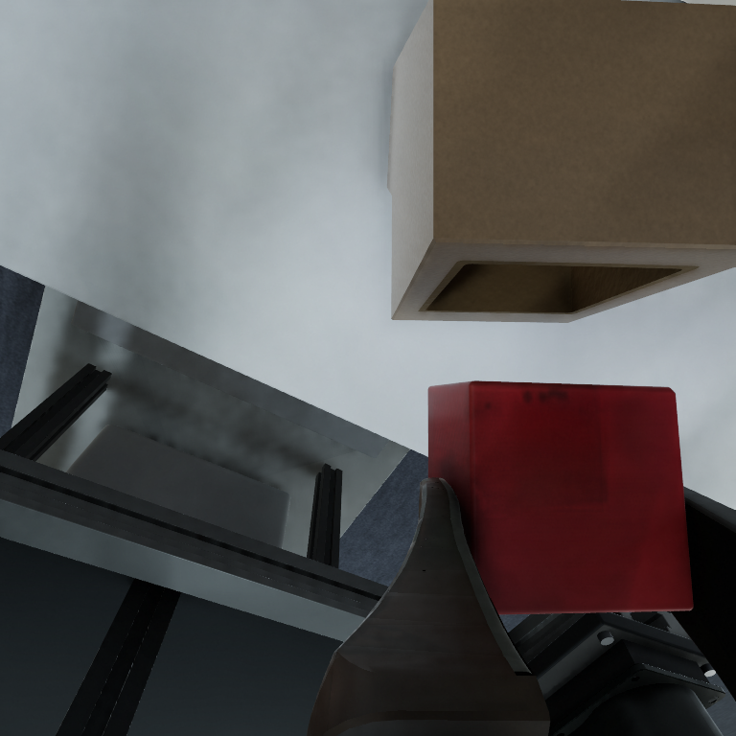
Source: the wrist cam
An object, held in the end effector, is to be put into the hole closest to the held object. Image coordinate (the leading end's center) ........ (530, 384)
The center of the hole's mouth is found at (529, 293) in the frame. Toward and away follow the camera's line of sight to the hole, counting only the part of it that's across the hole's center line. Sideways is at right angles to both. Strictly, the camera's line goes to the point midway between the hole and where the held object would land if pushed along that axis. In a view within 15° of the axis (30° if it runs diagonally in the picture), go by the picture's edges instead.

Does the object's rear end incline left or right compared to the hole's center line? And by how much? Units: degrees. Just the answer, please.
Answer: 0°
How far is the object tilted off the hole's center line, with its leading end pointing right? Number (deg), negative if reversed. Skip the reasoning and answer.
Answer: 0
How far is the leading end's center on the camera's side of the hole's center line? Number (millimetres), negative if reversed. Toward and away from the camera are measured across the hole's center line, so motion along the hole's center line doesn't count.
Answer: 5
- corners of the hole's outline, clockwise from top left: (465, 263), (688, 268), (570, 312), (425, 310)
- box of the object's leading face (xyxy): [427, 380, 685, 386]
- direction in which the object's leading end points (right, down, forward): [0.00, -1.00, 0.07]
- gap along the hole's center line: 27 mm
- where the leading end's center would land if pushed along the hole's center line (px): (529, 290)
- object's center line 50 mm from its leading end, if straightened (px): (533, 566)
